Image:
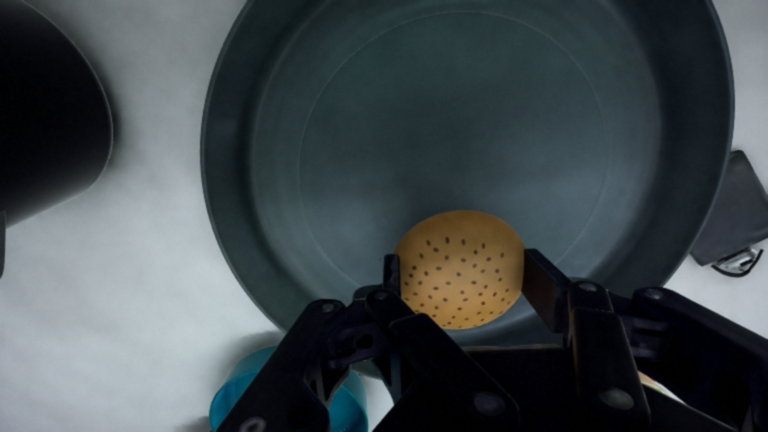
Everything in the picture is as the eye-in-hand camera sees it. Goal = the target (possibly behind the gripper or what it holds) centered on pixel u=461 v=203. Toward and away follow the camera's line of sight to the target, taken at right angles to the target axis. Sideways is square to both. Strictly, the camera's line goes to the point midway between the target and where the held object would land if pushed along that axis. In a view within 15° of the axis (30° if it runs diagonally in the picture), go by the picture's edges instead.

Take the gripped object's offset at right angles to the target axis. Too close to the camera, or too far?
Too far.
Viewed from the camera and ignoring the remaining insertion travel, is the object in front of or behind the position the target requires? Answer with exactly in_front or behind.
behind
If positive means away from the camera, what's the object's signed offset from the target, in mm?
+28 mm
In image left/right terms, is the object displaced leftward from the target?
Yes
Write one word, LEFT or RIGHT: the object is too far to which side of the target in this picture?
LEFT
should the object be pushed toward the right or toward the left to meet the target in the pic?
toward the right
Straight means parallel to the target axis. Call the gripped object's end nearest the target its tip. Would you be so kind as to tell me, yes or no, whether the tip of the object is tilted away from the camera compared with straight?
No
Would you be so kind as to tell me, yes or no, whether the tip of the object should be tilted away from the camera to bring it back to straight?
Yes
